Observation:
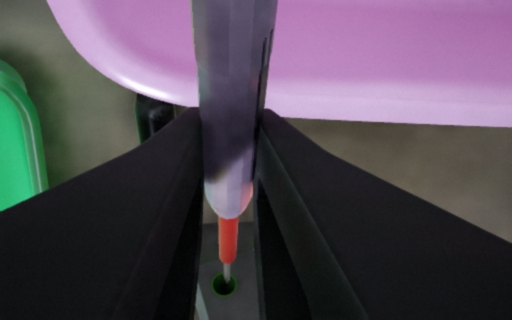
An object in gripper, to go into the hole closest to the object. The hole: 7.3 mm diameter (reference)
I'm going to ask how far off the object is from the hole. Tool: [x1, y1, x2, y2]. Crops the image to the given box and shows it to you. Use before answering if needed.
[180, 220, 280, 320]
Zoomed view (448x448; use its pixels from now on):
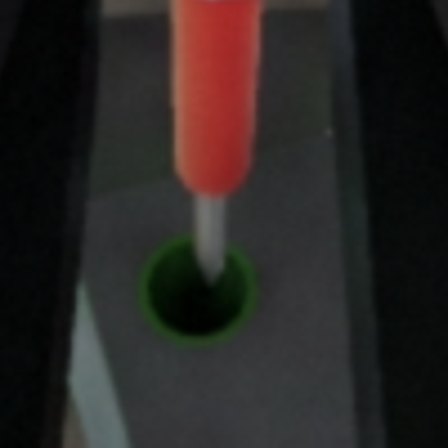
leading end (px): [210, 278]
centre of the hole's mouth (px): [197, 288]
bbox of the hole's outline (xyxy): [148, 241, 246, 337]
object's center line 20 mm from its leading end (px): [212, 175]
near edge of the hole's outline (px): [194, 337]
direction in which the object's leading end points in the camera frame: [-0.05, 0.52, 0.85]
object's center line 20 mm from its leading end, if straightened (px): [219, 157]
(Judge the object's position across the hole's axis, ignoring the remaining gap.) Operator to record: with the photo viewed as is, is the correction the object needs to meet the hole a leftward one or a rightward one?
Leftward
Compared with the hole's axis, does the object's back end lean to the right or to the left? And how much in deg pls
1 degree left
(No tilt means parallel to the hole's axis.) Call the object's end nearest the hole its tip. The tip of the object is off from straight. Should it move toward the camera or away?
toward
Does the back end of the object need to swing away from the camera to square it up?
Yes
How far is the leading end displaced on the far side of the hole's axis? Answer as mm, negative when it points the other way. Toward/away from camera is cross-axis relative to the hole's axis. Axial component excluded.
-1.6
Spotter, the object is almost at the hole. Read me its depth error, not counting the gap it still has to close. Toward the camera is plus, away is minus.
+1.6 mm
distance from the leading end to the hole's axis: 1.8 mm
